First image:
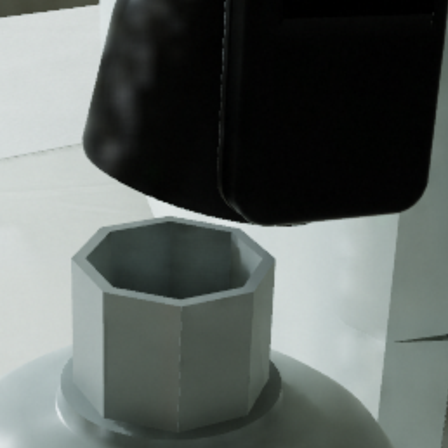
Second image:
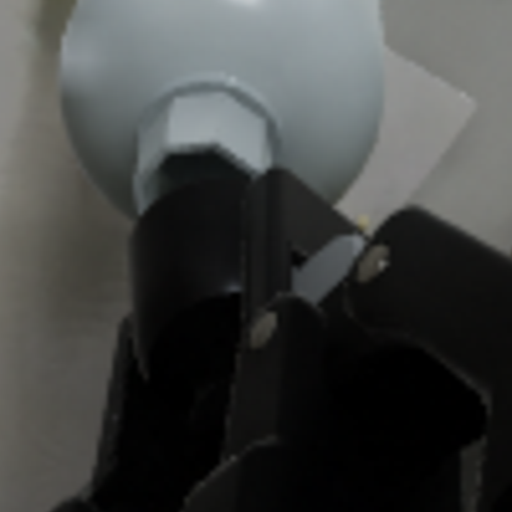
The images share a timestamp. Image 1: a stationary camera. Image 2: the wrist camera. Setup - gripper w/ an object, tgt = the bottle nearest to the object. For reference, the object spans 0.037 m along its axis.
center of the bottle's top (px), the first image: (175, 258)
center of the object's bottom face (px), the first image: (203, 181)
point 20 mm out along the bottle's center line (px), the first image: (179, 89)
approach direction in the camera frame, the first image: [-0.10, 0.87, 0.49]
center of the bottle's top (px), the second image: (199, 201)
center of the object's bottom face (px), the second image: (213, 244)
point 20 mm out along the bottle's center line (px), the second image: (186, 279)
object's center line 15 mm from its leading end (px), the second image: (226, 318)
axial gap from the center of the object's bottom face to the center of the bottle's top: 8.7 mm
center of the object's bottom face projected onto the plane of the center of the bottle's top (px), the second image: (218, 211)
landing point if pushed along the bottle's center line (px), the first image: (201, 252)
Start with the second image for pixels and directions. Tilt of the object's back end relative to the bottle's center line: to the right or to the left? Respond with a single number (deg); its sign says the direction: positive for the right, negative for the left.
14
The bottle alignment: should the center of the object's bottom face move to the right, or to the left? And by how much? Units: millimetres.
left, 3.2 mm
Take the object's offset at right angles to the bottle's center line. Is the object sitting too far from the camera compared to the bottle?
Yes
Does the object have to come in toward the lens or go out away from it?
in
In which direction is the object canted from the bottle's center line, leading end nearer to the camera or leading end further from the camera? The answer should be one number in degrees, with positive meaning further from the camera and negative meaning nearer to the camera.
-6
